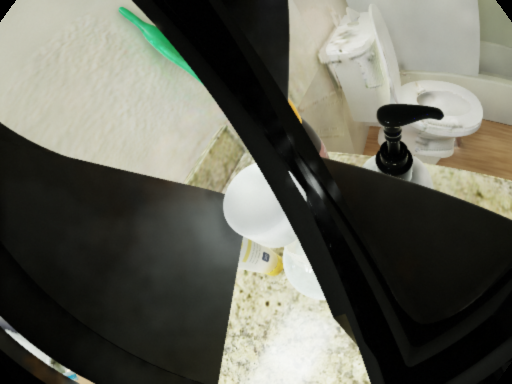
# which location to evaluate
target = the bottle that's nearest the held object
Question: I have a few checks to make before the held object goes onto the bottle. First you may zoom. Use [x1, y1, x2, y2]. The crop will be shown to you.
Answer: [230, 150, 350, 270]
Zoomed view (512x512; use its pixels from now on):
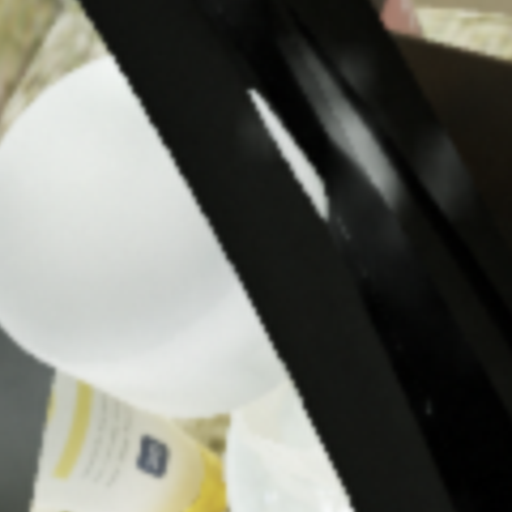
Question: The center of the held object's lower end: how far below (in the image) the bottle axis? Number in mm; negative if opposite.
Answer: 1
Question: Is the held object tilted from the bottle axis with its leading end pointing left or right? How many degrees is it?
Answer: 2.3° left
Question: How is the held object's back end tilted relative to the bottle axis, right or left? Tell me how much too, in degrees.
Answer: 2.3° right
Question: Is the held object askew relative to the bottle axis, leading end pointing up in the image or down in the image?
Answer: up
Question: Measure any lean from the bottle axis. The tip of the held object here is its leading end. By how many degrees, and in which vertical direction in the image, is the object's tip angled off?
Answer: 6.6° up
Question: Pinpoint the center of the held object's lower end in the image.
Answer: (201, 271)
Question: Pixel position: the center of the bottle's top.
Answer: (305, 372)
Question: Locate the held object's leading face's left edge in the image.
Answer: (71, 304)
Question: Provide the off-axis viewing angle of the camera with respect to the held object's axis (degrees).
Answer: 30.6
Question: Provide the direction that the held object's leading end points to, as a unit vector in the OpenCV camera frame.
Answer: [0.47, 0.41, 0.78]
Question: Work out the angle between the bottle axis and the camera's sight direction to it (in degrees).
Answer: 28.0
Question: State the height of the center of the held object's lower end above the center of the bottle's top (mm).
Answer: 31
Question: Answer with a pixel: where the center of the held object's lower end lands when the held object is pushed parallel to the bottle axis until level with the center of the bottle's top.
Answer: (308, 375)
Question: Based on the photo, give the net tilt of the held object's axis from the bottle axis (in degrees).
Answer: 7.0
